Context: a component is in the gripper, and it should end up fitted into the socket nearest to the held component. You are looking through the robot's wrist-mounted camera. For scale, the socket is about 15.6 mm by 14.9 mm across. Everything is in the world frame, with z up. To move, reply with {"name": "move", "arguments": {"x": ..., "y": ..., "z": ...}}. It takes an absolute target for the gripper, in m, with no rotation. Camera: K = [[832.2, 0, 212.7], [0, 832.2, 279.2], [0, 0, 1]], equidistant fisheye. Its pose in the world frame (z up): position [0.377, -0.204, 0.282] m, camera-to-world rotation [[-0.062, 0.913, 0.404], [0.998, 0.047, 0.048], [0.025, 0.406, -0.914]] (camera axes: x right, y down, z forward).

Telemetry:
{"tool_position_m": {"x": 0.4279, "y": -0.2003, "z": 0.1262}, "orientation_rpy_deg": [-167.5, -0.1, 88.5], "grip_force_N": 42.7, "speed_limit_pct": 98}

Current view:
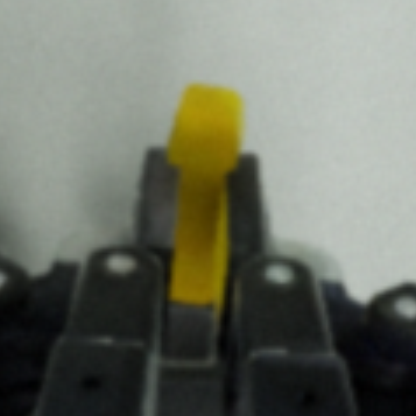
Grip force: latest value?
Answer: 42.7 N

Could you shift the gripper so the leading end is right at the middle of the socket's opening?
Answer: {"name": "move", "arguments": {"x": 0.4433, "y": -0.2021, "z": 0.1193}}
